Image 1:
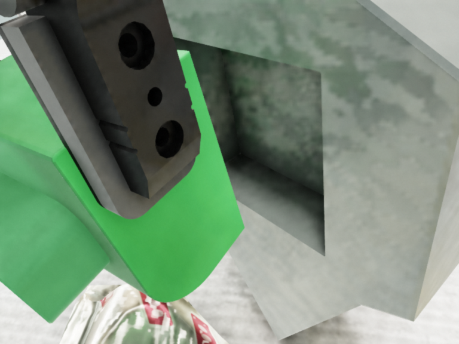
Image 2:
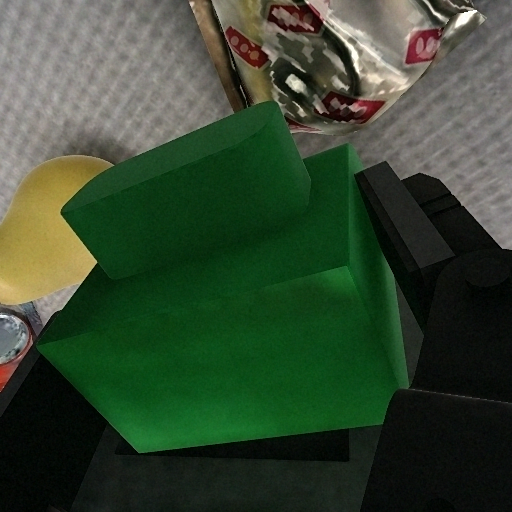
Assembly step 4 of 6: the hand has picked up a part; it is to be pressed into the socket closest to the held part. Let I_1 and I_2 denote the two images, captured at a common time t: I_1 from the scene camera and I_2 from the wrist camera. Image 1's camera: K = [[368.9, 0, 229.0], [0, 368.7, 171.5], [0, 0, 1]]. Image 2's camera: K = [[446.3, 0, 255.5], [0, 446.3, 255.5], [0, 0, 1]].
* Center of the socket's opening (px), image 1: (241, 142)
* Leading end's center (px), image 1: (143, 135)
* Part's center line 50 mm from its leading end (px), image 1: (5, 255)
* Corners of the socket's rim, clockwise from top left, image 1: (162, 34), (320, 71), (325, 257), (202, 178)
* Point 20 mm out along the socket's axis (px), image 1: (194, 173)
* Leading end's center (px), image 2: (276, 334)
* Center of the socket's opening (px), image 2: (242, 360)
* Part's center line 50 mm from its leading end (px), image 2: (180, 169)
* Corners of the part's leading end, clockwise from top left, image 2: (203, 288), (389, 237), (414, 420), (137, 453)
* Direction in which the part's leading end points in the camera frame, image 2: [0.42, 0.77, 0.48]
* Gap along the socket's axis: 25 mm
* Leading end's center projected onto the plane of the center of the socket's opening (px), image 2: (291, 388)
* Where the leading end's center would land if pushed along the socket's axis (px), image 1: (204, 102)
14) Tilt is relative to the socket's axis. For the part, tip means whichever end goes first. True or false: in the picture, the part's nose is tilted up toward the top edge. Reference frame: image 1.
True
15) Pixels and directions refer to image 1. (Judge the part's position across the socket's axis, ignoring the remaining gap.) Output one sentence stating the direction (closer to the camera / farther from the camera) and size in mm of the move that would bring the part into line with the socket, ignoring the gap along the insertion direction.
Move it 8 mm closer to the camera.
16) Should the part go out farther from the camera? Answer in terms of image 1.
No
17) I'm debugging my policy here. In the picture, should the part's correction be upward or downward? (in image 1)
Downward
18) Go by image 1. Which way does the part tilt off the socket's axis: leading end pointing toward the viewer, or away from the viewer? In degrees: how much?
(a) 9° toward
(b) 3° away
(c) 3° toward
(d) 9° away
d
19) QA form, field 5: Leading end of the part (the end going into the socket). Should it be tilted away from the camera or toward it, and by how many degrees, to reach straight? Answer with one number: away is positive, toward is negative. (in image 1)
-9°
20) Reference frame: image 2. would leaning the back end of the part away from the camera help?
no
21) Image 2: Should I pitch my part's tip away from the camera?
Yes.
